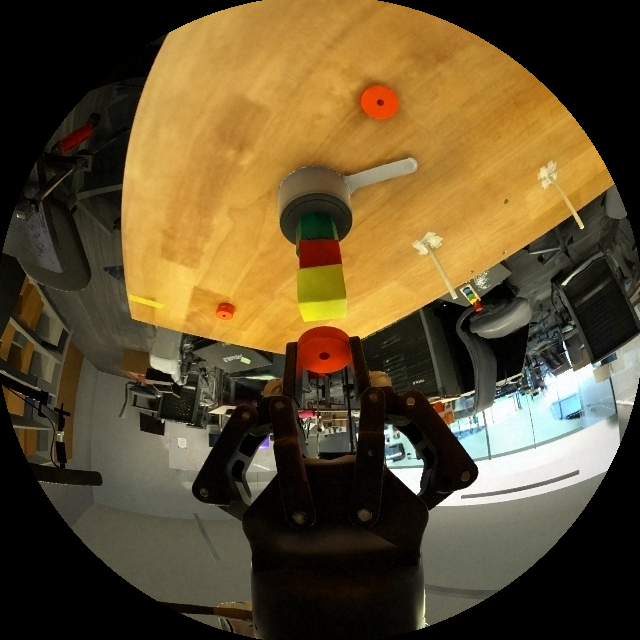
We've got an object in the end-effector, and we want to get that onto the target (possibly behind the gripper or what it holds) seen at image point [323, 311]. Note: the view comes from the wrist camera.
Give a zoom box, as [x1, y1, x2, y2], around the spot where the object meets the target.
[270, 280, 370, 380]
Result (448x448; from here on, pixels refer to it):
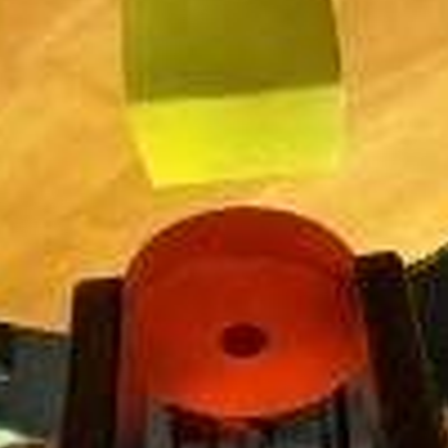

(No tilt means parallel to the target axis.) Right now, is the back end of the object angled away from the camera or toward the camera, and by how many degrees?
Toward the camera, 21 degrees

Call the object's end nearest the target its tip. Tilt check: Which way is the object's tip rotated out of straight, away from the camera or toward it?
The tip is rotated 21° away from the camera.

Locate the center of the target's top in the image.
(240, 141)

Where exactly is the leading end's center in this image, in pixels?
(242, 292)

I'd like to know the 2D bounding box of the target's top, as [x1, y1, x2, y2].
[122, 83, 345, 191]

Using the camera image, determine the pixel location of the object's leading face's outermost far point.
(248, 368)

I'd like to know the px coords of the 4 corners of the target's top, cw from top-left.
(122, 107), (345, 83), (344, 171), (151, 191)

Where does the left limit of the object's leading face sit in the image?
(122, 300)

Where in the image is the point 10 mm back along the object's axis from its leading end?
(245, 343)

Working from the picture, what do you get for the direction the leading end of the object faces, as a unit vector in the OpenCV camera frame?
[-0.03, -0.65, 0.76]

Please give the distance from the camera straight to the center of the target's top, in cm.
16.4 cm

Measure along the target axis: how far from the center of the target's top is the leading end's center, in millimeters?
27.3 mm

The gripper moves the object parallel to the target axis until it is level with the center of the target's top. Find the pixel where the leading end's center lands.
(229, 135)

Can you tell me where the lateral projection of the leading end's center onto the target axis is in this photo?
(254, 296)
